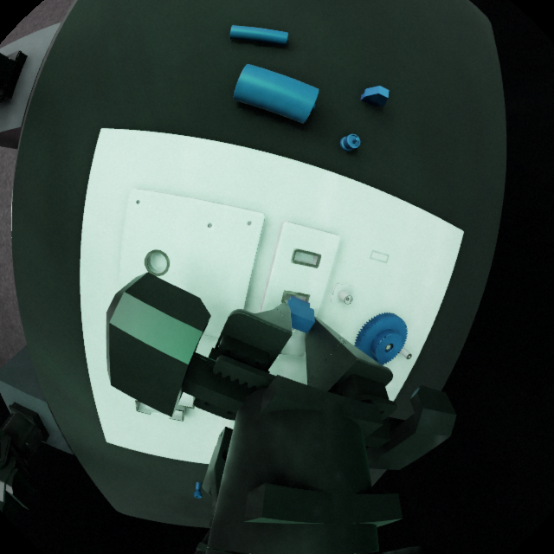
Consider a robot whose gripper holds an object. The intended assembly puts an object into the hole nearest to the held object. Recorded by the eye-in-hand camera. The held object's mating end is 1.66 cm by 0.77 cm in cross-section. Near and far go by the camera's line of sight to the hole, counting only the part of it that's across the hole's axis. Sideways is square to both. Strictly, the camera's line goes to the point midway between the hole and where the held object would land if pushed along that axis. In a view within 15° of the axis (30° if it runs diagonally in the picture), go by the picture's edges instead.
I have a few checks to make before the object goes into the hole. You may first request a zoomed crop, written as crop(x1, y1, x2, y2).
crop(240, 260, 340, 360)
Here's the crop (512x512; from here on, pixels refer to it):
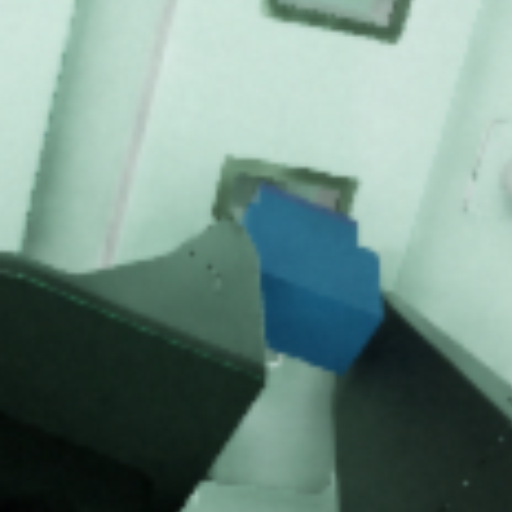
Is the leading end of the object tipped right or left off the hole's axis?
Right
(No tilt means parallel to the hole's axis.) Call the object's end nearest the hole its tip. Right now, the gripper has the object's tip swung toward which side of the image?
Right
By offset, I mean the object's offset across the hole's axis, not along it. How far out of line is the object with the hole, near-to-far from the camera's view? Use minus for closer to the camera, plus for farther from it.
-2.5 mm
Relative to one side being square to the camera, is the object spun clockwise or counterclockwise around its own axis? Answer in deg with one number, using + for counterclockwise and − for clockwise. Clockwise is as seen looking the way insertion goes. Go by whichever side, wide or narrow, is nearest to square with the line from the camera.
-24
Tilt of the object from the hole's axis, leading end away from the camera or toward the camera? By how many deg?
Toward, 1 degree
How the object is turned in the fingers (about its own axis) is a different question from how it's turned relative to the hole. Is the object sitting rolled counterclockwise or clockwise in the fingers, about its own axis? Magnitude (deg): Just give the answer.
Counterclockwise, 3 degrees
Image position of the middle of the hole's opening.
(281, 209)
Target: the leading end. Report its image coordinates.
(299, 220)
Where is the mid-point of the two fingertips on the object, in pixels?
(304, 278)
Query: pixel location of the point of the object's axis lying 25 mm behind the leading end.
(297, 315)
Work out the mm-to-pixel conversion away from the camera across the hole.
5.4
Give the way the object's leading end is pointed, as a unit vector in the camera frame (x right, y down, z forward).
[0.09, -0.44, 0.89]
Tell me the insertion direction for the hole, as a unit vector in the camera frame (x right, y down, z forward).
[-0.16, -0.28, 0.95]
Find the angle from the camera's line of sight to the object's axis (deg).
32 degrees
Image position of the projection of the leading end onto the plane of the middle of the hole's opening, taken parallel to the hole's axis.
(282, 192)
